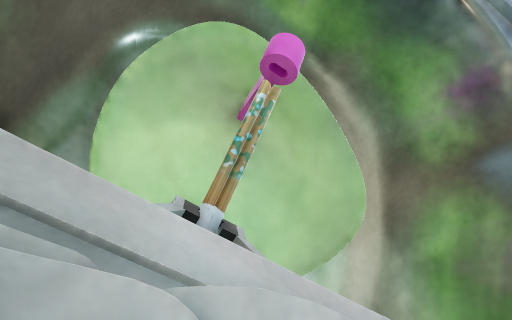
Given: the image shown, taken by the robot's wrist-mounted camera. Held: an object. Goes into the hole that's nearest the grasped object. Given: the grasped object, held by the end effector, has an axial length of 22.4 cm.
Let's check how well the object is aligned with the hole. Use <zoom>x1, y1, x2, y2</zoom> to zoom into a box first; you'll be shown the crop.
<zoom>210, 40, 330, 160</zoom>
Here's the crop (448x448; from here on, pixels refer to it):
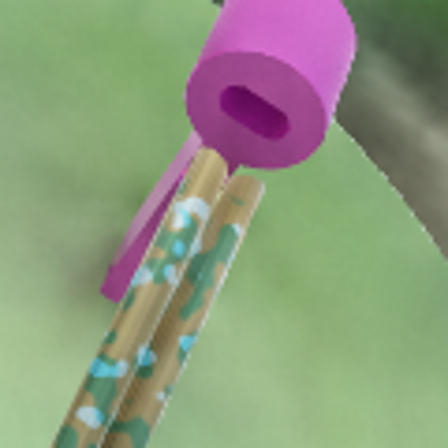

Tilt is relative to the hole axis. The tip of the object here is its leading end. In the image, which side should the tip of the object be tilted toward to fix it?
Left

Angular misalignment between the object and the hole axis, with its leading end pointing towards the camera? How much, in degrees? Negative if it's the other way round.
9

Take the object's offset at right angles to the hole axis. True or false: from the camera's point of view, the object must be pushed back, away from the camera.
True

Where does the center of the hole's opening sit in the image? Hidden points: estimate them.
[254, 113]

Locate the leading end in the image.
[231, 168]

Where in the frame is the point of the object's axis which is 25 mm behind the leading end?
[178, 280]

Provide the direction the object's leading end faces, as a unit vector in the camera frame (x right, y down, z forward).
[0.38, -0.84, 0.38]

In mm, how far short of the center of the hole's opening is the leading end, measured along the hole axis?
22 mm

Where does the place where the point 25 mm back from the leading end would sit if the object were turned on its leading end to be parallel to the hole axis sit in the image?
[189, 270]

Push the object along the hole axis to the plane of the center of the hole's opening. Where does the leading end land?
[265, 88]
